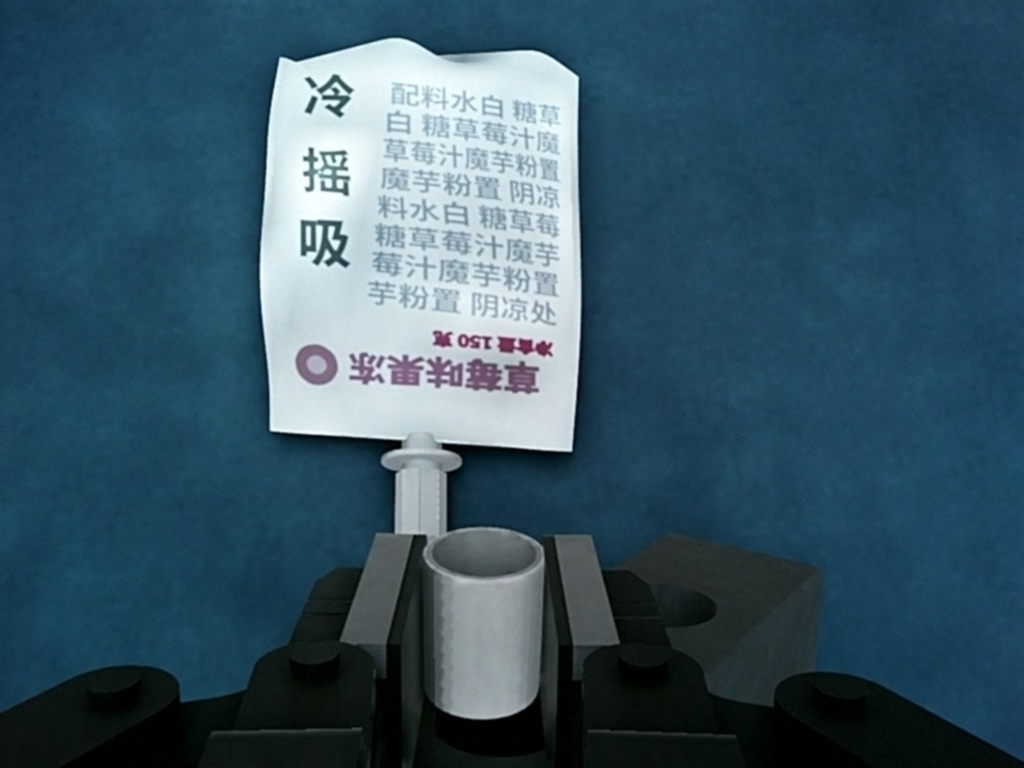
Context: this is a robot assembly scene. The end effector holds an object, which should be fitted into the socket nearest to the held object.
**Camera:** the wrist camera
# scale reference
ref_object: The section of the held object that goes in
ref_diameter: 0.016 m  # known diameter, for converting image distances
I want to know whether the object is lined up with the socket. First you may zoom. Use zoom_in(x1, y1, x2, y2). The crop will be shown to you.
zoom_in(290, 388, 670, 768)
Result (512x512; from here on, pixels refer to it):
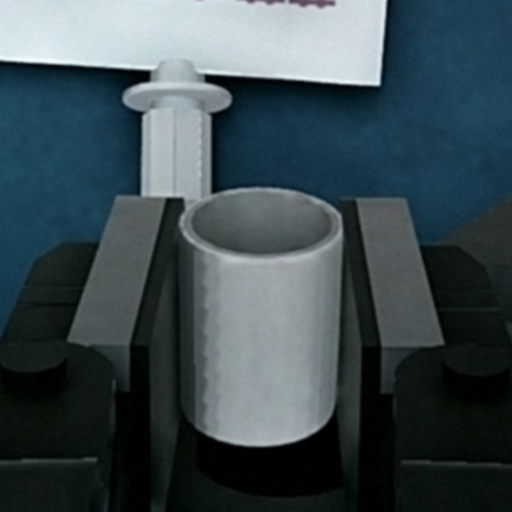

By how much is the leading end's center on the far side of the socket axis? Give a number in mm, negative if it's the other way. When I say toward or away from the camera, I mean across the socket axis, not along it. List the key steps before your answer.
Leading end at (258, 403), socket at (281, 448)
Gap along the axis ≈ 9.6 mm
Pushed straight in, it lands at (256, 489)
Its miss has a component of 40.9 px to the near side
Scale that way ≈ 4.87 px/mm
Offset = 40.9 / 4.87 = 8.4 mm
Answer: -8.4

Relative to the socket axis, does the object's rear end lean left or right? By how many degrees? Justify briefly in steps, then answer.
Leading end at (258, 403)
20 mm back along its center line: (261, 225)
If it were straight, that would be at (261, 218)
The difference has a component of 0.3 px right
At about 10.17 px/mm, that's 0.3 / 10.17 = 0.0 mm
Its rear end leans asin(0.0 / 20) = 0° that way
Answer: 0°

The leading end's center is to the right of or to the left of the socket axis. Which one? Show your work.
Leading end at (258, 403), socket at (281, 448)
Gap along the axis ≈ 9.6 mm
Pushed straight in, it lands at (256, 489)
Its miss has a component of 24.7 px left
Scale that way ≈ 9.46 px/mm
Offset = 24.7 / 9.46 = 2.6 mm
Answer: Left

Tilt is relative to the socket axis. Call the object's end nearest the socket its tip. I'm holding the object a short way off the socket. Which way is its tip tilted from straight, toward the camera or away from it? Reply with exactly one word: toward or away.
away

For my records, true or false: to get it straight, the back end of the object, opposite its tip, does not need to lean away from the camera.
False
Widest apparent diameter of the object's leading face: 154 px
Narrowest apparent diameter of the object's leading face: 85 px
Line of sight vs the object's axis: 57°
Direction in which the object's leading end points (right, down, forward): [-0.03, 0.95, 0.30]
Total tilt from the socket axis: 5°
